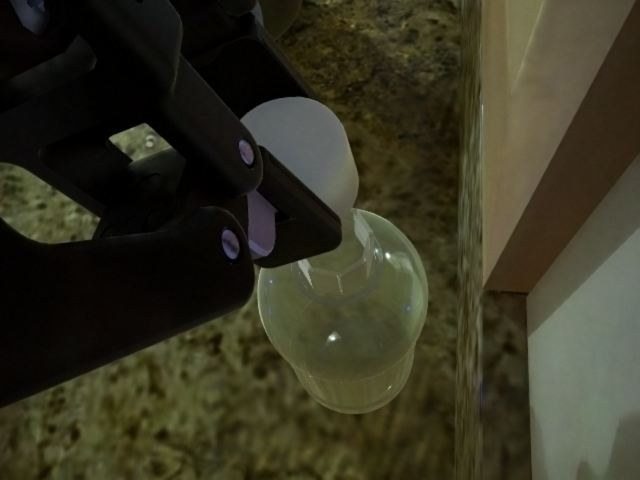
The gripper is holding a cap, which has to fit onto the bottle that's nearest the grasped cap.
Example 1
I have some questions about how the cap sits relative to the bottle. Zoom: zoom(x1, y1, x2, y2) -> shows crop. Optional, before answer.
zoom(200, 100, 450, 350)
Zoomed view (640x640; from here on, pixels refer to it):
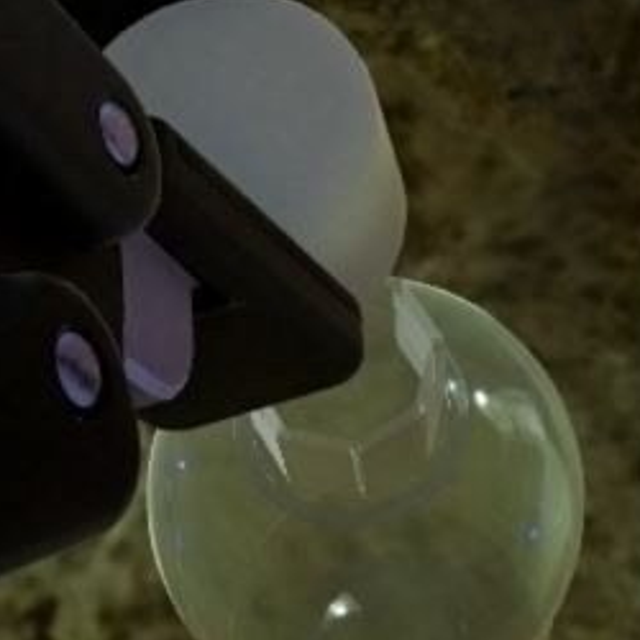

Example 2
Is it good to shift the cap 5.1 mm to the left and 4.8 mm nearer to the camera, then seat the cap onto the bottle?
No. That move goes the wrong way. Swing the cap's tail end 5° to the right, pivoting on its lower end. Shift the cap 5.1 mm to the right and 4.8 mm nearer to the camera. Then push it straight on.
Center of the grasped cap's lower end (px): (260, 223)
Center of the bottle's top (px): (340, 356)
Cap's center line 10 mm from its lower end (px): (236, 170)
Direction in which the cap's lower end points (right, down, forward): [0.19, 0.39, 0.90]
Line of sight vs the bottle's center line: 24°

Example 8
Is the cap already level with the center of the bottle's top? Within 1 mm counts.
No
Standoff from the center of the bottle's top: 23.7 mm
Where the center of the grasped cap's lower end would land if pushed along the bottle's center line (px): (286, 326)
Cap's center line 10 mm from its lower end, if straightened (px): (246, 170)
